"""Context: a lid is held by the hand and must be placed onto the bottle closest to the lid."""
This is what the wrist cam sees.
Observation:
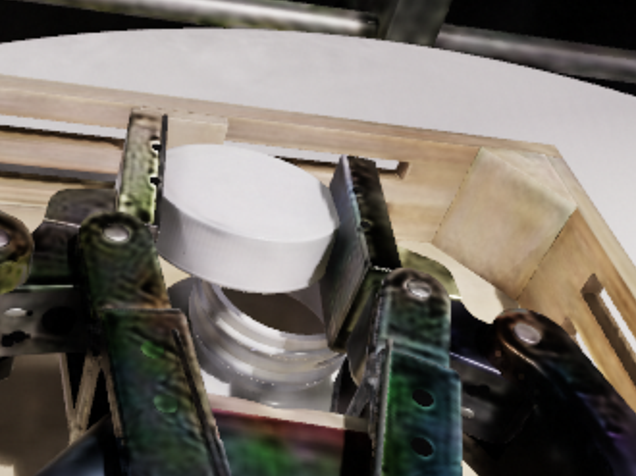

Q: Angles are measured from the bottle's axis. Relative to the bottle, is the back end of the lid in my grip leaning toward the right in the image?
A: No

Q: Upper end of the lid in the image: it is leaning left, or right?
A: left

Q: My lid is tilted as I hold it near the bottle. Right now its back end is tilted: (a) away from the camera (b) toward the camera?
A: a

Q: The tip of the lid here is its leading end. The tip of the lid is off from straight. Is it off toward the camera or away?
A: toward

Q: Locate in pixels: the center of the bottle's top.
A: (286, 277)

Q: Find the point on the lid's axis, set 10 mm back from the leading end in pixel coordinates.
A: (245, 195)

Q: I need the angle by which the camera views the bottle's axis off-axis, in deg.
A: 50

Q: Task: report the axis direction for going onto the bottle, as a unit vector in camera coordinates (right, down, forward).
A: [-0.24, 0.72, 0.66]

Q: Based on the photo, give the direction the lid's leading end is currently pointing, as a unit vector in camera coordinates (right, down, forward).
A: [-0.24, 0.83, 0.50]

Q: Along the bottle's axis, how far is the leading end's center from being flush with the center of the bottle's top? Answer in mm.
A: 5.9 mm

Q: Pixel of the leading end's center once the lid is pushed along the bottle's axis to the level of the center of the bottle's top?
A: (226, 259)

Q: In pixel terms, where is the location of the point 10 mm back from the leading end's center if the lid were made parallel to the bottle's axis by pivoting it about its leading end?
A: (245, 200)
